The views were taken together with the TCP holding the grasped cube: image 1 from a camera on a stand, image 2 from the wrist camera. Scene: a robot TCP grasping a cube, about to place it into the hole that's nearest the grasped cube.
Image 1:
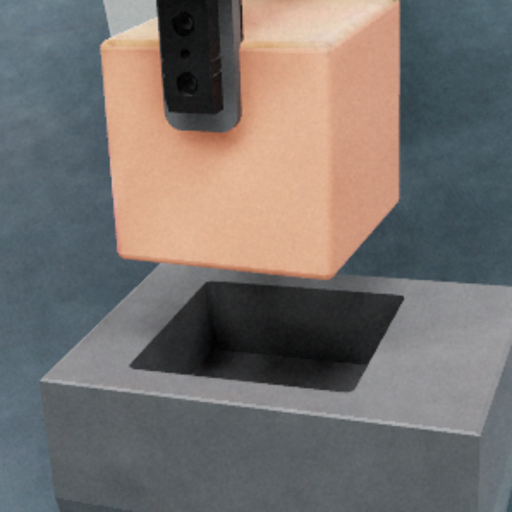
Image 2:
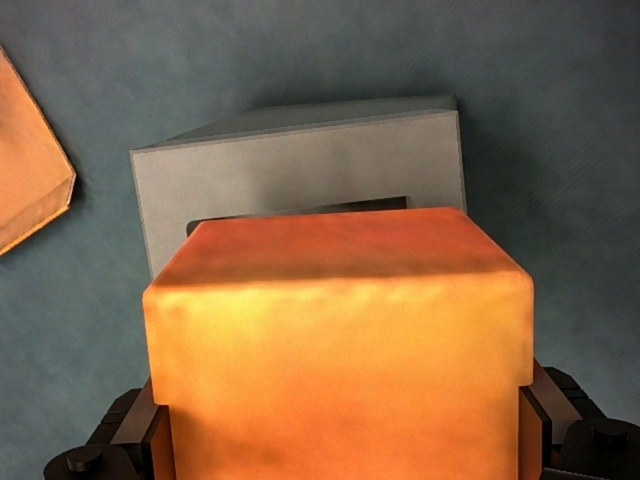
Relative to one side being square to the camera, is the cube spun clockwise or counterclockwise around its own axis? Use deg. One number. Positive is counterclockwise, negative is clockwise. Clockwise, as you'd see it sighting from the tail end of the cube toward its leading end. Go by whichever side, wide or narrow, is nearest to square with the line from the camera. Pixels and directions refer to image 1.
-22

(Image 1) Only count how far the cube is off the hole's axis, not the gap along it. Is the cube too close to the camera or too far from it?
Too far

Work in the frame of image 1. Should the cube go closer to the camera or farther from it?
Closer

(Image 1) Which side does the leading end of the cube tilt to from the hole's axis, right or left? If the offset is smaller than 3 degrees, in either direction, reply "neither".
neither

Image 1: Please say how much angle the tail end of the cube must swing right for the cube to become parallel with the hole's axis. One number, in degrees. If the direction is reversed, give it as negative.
-1

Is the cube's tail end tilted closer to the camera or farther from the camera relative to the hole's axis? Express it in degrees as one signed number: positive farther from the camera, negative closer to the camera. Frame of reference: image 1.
0

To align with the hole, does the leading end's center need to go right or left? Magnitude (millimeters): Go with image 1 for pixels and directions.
1 mm right

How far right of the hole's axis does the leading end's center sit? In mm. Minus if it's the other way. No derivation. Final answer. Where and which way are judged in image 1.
-1

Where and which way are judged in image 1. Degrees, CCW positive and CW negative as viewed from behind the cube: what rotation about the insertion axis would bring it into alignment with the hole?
3°
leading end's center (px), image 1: (262, 230)
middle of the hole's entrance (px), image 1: (271, 330)
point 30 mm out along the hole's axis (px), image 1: (267, 242)
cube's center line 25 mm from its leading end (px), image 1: (259, 154)
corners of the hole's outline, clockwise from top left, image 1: (207, 280), (406, 295), (352, 394), (126, 368)
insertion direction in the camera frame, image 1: [0.11, 0.91, 0.40]
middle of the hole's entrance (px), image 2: (313, 316)
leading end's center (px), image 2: (336, 334)
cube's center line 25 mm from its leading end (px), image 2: (339, 370)
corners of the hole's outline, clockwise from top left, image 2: (184, 221), (415, 194), (435, 405), (218, 430)
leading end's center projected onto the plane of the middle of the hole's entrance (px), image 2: (334, 302)
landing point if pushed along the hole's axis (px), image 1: (266, 320)
